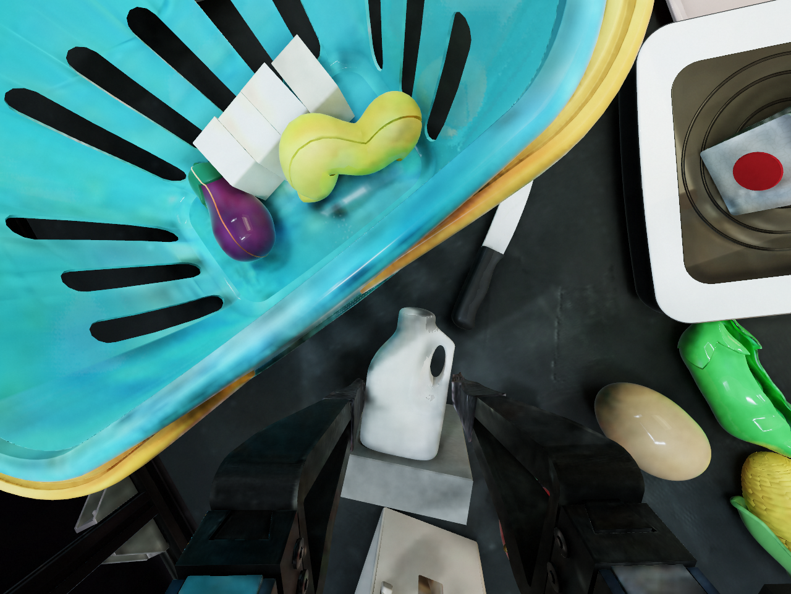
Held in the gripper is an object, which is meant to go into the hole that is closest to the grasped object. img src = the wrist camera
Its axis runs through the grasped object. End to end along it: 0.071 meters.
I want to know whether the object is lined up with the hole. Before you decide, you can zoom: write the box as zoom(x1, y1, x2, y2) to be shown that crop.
zoom(300, 280, 550, 530)
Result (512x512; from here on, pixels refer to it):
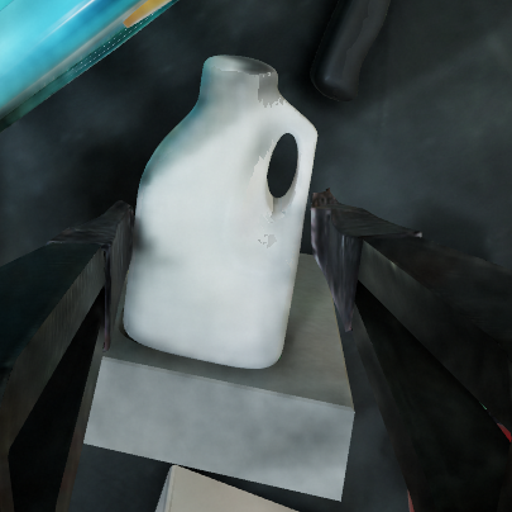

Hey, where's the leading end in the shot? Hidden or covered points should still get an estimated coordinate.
[203, 324]

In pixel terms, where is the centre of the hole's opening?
[202, 320]

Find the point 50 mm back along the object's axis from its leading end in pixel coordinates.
[229, 145]

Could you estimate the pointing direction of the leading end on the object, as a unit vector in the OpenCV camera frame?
[-0.13, 0.98, 0.18]

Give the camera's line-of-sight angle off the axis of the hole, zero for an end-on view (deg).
59°

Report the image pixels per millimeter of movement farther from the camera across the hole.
2.1

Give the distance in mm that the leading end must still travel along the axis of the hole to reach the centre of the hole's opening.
1 mm

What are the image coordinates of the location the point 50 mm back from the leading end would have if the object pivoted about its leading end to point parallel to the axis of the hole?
[227, 140]

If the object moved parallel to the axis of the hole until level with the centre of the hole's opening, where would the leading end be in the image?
[203, 328]

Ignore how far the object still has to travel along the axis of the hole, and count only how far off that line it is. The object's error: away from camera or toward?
Toward the camera.

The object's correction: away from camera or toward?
Away from the camera.

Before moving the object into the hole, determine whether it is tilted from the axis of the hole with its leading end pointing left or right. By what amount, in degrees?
Left, 1°

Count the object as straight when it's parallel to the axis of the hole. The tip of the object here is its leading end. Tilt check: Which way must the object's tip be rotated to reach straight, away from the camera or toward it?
The tip must be rotated 5° toward the camera.

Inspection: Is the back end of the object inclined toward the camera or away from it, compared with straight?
The back end is inclined 5° toward the camera.
